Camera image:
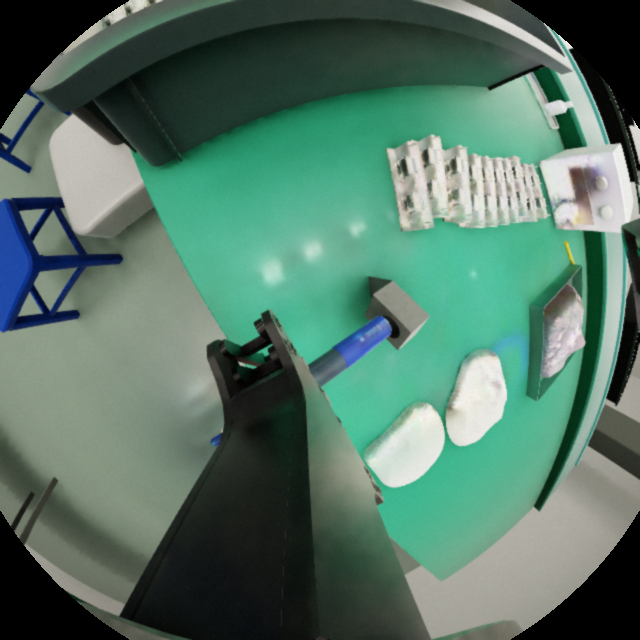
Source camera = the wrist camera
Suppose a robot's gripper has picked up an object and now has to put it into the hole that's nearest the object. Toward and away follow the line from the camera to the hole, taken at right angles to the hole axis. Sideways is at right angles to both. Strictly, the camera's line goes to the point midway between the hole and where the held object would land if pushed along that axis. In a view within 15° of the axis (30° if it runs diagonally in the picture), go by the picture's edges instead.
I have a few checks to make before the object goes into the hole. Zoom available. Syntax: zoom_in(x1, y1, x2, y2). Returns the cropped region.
zoom_in(320, 270, 440, 390)
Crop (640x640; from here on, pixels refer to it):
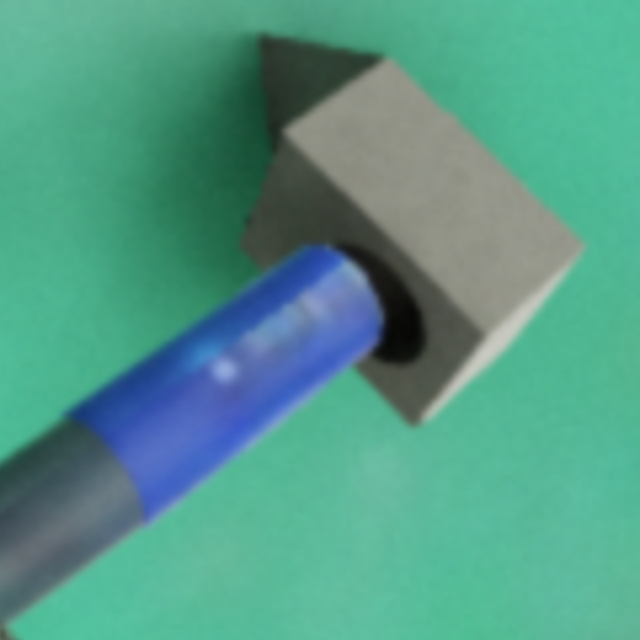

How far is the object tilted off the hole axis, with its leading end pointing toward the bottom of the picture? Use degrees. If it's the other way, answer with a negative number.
1

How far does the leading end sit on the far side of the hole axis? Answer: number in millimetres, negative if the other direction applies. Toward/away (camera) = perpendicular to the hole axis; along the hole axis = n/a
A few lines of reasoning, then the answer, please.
Leading end at [342, 293], hole at [371, 305]
Gap along the axis ≈ 9.4 mm
Pushed straight in, it lands at [387, 258]
Its miss has a component of 41.7 px nearer to the camera
Scale that way ≈ 3.91 px/mm
Offset = 41.7 / 3.91 = 10.7 mm
=> -10.7
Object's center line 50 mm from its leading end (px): [52, 507]
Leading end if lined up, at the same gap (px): [327, 340]
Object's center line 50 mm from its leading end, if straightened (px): [57, 510]
